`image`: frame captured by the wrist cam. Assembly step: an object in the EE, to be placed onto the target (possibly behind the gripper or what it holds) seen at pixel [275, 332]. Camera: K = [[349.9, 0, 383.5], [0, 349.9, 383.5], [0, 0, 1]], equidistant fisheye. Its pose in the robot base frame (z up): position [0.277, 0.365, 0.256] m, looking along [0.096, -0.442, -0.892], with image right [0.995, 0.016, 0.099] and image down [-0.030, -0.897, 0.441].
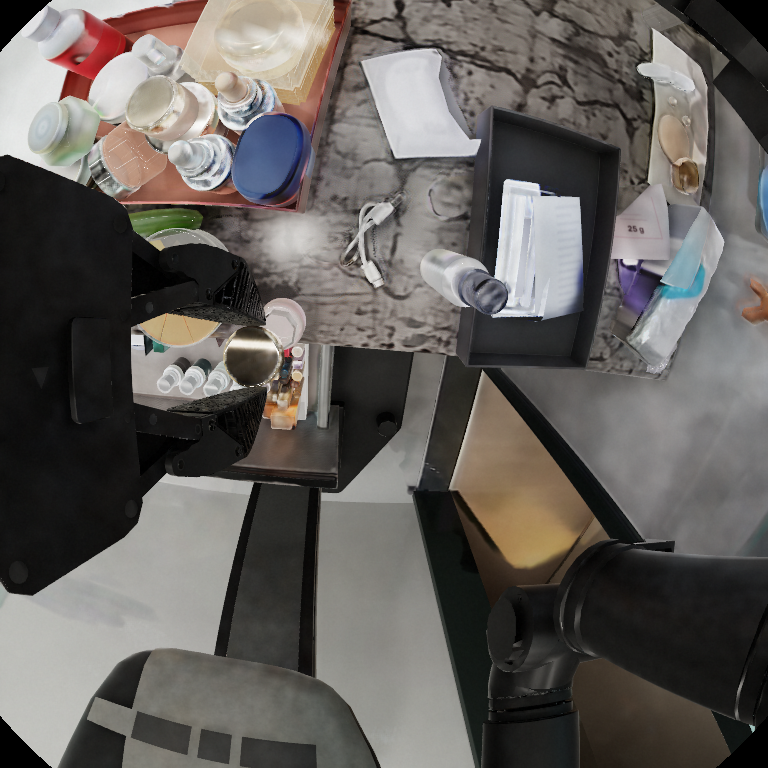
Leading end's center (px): (256, 356)
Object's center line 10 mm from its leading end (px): (252, 356)
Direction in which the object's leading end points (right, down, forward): [-0.12, -0.09, 0.99]
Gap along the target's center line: 40 mm
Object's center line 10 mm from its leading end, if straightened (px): (252, 363)
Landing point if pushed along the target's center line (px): (270, 334)
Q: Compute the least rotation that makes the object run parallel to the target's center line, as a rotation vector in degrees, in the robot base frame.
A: [21, -1, 0]
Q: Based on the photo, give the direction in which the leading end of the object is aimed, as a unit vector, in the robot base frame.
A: [-0.02, -0.36, -0.93]
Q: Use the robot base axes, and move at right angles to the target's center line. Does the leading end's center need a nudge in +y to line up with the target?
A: Yes
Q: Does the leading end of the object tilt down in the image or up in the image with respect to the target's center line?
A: Down
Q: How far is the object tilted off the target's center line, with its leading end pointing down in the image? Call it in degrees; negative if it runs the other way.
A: +21.0
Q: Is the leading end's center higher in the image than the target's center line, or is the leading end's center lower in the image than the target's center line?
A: Lower
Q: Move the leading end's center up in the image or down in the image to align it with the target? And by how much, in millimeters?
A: Up, 1 mm
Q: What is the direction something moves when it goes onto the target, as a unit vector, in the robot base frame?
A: [0.00, 0.00, -1.00]
